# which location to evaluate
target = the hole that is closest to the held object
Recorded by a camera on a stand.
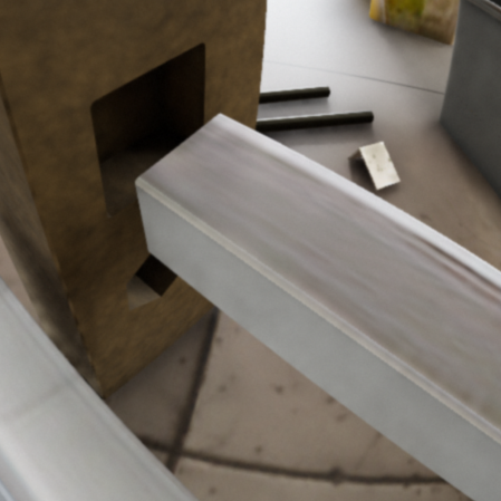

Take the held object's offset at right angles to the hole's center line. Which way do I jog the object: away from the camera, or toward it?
toward

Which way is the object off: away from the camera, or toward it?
away

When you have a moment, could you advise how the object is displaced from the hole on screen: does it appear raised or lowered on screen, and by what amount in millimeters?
Lowered, 6.1 mm

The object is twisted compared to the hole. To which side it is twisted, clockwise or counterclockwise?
Counterclockwise

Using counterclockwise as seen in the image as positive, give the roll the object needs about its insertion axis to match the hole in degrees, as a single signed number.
-5

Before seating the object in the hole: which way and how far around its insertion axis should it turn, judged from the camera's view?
clockwise 5°
